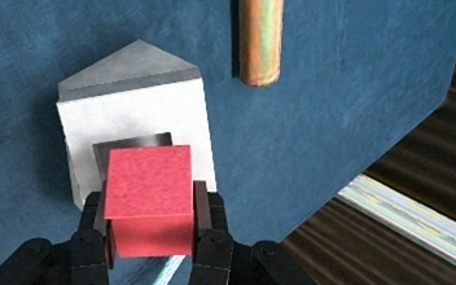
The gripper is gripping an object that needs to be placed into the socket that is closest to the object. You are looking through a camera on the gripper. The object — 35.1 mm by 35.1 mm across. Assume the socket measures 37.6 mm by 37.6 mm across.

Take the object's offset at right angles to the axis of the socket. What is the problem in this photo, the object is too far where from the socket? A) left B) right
B
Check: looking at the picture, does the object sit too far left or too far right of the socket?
Too far right
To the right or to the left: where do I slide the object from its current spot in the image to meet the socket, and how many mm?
To the left, 7.4 mm
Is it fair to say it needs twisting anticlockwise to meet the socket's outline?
Yes
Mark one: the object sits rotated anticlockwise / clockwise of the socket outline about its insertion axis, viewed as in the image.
clockwise
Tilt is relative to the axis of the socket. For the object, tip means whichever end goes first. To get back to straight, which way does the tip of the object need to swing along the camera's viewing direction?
Away from the camera
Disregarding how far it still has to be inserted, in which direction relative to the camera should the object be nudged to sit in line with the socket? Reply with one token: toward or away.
away
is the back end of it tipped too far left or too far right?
right
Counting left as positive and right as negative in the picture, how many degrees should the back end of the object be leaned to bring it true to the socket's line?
2.6°
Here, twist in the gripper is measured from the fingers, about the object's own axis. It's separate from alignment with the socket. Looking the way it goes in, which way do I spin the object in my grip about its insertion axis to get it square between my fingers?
Clockwise
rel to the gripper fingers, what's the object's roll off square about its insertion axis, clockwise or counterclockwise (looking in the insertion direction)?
counterclockwise
